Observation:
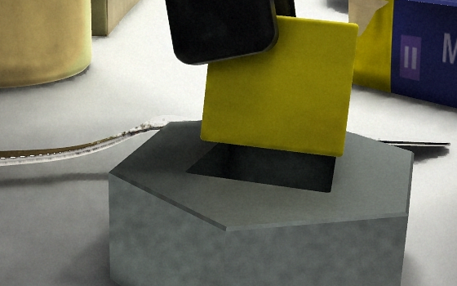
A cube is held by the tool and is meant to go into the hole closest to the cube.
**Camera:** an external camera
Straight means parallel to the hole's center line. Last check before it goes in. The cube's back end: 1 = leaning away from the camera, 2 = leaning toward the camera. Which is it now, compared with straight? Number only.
1
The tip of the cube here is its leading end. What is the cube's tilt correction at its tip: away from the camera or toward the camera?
The tip needs 11.7° away from the camera.
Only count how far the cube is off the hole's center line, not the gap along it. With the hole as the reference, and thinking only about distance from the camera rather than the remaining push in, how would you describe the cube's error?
Further from the camera than the target
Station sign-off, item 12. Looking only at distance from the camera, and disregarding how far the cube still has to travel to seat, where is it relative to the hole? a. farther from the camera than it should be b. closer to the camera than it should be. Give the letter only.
a
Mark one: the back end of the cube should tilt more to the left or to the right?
left
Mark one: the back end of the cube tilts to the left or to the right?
right
